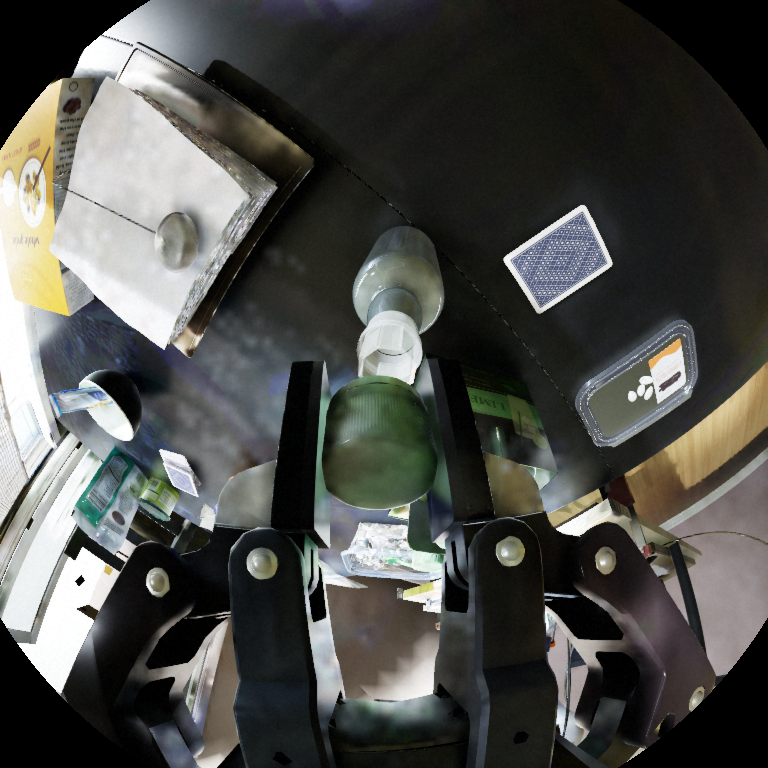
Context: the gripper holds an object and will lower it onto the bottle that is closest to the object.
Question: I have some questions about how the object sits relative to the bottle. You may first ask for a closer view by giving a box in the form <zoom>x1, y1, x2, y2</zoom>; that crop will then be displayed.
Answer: <zoom>270, 280, 520, 530</zoom>
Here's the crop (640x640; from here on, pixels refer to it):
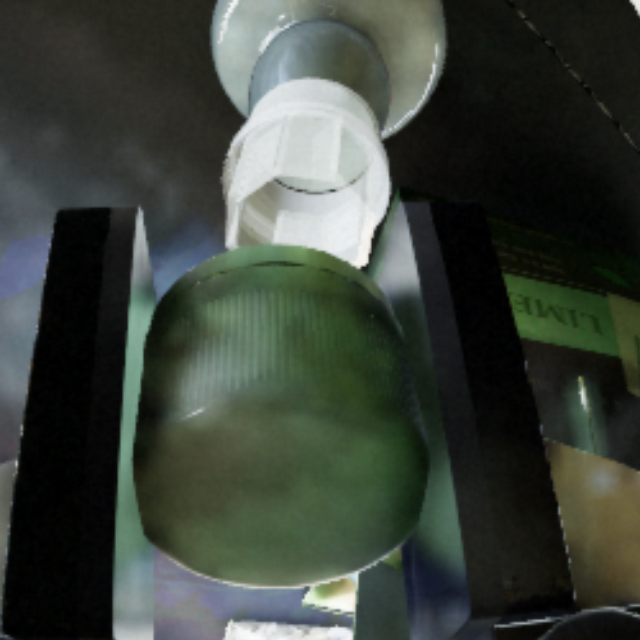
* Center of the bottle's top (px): [298, 231]
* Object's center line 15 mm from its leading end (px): [279, 463]
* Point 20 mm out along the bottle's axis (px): [283, 333]
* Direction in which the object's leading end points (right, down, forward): [-0.05, -0.55, 0.84]
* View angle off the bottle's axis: 35.8°
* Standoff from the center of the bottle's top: 29.4 mm
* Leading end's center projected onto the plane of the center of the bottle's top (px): [299, 189]
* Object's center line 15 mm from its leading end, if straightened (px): [253, 472]

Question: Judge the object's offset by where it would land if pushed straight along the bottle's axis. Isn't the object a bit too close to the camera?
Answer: Yes

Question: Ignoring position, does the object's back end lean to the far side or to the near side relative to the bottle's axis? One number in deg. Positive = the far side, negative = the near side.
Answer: -5.9

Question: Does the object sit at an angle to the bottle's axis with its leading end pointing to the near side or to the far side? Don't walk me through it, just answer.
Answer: Far side

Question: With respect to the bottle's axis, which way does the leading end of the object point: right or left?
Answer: Left
